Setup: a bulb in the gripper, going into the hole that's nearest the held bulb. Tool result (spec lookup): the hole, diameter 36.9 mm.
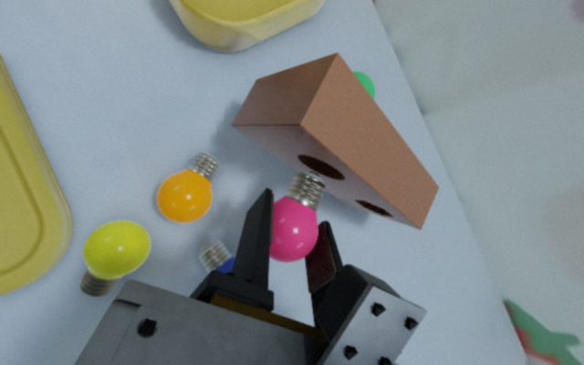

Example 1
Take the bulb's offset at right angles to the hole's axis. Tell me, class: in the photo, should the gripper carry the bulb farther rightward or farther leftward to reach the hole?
It should carry it farther rightward.
